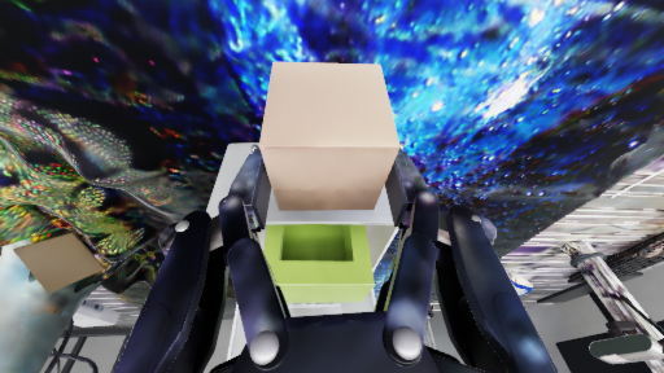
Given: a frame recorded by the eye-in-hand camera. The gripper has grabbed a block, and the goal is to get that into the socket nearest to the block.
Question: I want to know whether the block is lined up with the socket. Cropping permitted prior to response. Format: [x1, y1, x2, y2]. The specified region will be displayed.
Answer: [200, 50, 480, 330]
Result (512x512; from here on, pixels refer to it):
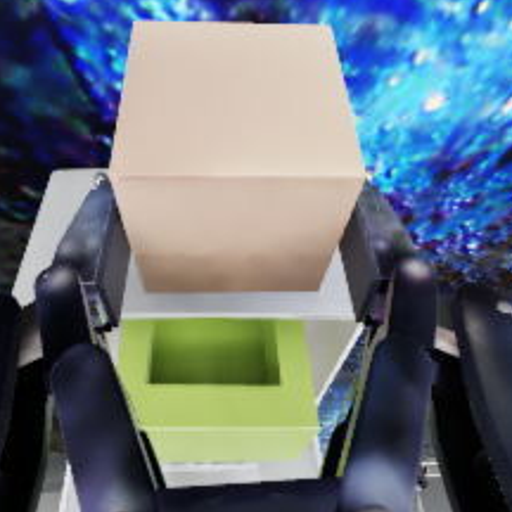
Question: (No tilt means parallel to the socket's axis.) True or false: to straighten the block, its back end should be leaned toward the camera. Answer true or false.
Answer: false
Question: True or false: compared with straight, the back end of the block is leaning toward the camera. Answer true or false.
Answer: true
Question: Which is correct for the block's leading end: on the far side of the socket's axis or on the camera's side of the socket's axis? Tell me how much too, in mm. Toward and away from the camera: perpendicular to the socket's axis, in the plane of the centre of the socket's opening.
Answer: Far side, 0.4 mm
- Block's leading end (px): (230, 221)
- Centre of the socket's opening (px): (214, 324)
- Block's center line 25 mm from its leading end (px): (232, 175)
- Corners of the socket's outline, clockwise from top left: (155, 271), (269, 276), (281, 385), (145, 384)
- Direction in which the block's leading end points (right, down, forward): [-0.05, 0.53, 0.84]
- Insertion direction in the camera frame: [-0.13, 0.65, 0.75]
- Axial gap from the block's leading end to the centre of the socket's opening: 72.6 mm
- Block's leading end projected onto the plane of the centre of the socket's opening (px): (213, 323)
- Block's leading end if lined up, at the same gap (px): (231, 222)
